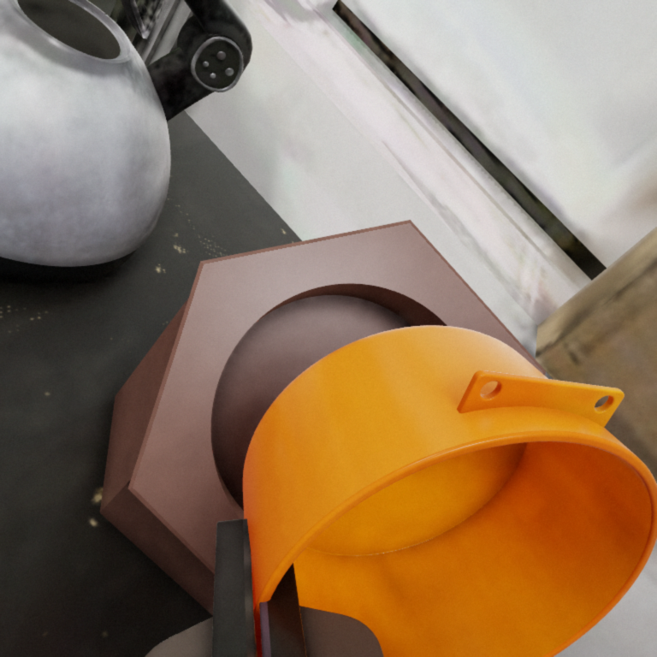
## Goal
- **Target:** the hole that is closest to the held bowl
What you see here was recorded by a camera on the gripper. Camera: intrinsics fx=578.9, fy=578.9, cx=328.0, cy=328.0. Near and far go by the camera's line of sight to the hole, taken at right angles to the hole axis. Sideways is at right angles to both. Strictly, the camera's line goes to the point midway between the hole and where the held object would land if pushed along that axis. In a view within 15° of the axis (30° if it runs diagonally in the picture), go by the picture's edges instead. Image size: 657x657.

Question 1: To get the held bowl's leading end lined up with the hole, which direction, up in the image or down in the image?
up
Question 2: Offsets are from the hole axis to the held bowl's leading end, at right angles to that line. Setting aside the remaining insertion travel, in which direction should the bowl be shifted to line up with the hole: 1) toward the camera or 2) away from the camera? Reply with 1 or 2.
1
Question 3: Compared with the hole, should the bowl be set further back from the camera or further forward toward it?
Further forward
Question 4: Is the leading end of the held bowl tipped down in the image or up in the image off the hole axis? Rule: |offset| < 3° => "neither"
up
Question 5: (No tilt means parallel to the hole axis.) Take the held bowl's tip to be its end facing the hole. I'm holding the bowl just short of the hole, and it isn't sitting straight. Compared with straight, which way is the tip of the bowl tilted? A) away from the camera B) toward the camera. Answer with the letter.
B
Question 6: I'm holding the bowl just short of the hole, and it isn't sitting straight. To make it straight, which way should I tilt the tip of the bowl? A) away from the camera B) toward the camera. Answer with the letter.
A
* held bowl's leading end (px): (395, 451)
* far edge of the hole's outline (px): (480, 468)
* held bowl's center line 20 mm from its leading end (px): (423, 510)
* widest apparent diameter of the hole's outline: 289 px
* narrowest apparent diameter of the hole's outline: 274 px
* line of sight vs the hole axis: 15.8°
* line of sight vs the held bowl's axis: 47.5°
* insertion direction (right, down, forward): [-0.22, 0.08, 0.97]
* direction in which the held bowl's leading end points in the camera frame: [-0.23, -0.51, 0.83]
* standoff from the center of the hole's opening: 27.1 mm
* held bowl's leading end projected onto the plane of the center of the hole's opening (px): (365, 439)
